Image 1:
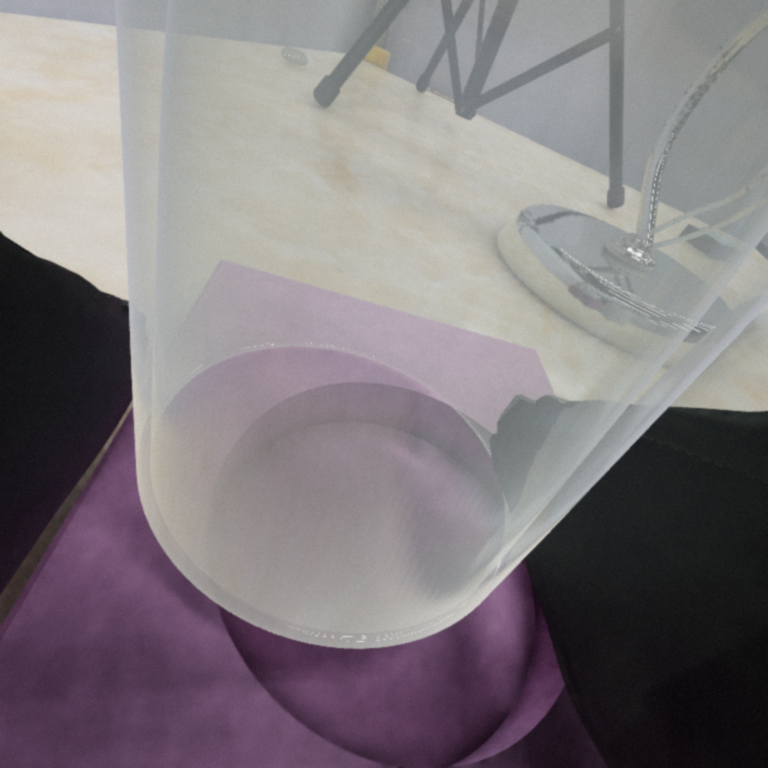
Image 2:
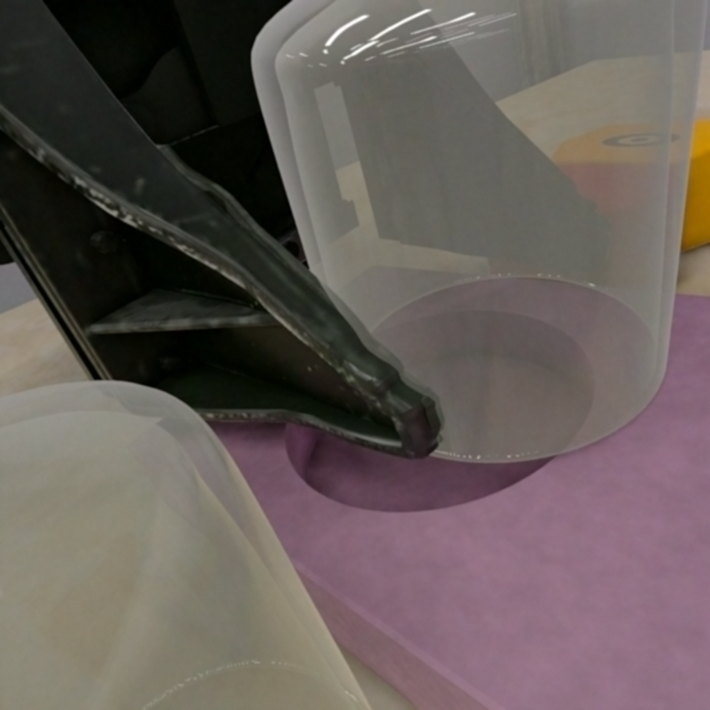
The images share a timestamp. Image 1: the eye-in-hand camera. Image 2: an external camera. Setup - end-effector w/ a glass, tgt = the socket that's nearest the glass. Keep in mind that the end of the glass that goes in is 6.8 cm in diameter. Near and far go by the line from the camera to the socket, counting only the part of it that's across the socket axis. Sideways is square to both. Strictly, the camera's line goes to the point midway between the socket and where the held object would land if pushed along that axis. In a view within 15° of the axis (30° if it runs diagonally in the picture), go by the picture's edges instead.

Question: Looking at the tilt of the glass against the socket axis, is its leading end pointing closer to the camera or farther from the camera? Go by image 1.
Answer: closer
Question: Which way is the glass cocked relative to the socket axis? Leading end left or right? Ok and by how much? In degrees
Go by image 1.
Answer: right, 3°
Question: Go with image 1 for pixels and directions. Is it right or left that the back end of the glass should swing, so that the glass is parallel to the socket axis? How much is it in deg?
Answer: right, 3°
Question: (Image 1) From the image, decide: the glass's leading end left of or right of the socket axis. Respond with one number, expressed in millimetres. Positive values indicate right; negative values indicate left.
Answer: -16.4
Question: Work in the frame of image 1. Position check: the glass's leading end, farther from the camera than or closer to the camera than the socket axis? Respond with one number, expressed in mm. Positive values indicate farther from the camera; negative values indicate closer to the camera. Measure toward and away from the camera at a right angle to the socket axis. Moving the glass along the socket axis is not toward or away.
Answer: 2.7
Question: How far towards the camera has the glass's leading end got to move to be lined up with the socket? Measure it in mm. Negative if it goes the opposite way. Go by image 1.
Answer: 2.7
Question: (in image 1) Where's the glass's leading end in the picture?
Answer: (345, 449)
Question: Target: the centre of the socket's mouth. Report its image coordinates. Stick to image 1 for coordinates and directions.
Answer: (409, 516)
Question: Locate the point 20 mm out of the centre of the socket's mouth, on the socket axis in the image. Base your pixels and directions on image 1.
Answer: (455, 453)
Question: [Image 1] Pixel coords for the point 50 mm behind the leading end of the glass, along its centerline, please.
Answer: (452, 170)
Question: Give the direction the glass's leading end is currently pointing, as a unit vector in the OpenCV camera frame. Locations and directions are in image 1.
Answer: [-0.31, 0.76, 0.57]
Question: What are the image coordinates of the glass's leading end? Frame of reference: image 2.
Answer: (493, 350)
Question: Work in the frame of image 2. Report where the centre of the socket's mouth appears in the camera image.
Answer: (428, 391)
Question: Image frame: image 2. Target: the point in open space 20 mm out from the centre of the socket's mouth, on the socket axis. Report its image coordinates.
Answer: (406, 316)
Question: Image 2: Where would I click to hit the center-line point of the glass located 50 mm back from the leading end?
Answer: (469, 120)
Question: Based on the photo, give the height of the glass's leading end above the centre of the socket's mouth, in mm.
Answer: 4.0 mm
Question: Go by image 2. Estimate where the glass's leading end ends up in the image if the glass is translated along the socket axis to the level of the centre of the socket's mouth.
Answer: (496, 364)
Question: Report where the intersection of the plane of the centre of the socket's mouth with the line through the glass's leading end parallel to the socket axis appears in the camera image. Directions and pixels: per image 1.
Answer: (340, 461)
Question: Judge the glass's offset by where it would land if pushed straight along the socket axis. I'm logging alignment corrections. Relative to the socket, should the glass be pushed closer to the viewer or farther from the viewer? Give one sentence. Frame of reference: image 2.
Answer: It should be pushed closer to the viewer.
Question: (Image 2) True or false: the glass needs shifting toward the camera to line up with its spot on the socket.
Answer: True
